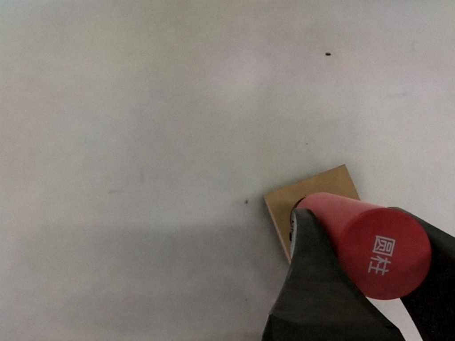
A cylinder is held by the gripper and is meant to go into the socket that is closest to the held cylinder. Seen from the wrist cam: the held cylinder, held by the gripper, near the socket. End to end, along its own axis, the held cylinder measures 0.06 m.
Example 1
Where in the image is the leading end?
[321, 219]
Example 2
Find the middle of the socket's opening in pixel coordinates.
[315, 219]
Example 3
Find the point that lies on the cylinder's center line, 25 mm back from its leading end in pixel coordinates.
[338, 230]
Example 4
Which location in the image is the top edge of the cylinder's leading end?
[321, 191]
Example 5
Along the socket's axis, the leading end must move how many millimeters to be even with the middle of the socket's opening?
Can't tell exactly from nearly end-on: probably 16 to 35 mm. A side view would settle it.
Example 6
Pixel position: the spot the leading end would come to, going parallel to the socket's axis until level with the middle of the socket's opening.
[311, 216]
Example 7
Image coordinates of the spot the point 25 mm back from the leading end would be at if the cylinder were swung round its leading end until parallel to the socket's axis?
[335, 224]
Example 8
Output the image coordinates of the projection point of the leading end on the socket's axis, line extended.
[326, 223]
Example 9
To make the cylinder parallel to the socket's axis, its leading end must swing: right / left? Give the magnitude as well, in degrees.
4° right
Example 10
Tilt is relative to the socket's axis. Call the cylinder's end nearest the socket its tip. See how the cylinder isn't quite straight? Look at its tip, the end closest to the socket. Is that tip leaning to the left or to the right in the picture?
Left
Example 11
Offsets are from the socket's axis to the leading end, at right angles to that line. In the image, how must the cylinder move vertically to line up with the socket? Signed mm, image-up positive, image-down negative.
-2 mm
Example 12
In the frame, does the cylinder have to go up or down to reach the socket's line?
It has to go down in the frame.
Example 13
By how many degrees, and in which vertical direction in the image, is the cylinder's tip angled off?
7° up
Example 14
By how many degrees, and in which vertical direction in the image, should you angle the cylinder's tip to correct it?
7° down
